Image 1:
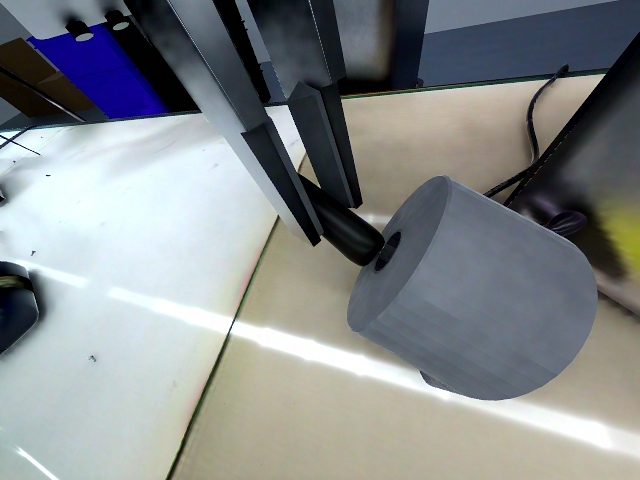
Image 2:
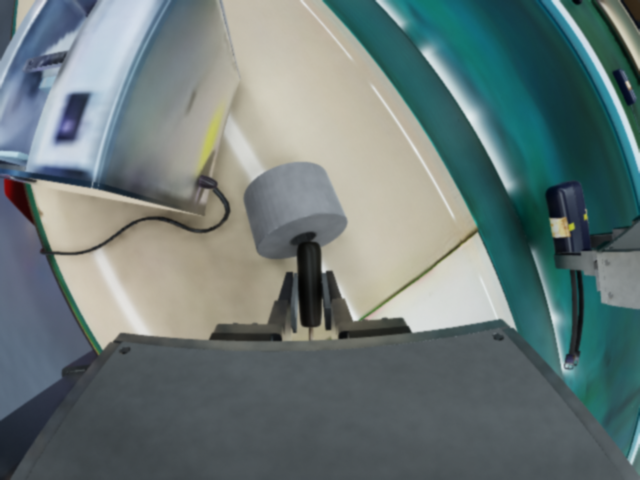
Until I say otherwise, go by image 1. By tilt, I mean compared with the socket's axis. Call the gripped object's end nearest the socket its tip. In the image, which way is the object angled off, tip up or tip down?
Tip down
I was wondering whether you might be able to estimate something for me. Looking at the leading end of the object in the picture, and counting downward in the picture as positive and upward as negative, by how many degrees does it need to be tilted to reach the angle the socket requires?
-10°
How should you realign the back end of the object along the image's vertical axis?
Tilt it down
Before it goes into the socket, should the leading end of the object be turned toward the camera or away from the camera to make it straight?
away
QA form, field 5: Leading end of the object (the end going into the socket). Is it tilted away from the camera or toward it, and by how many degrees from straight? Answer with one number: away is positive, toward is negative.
-19°
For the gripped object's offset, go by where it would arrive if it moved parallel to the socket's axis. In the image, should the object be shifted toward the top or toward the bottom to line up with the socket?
Toward the top
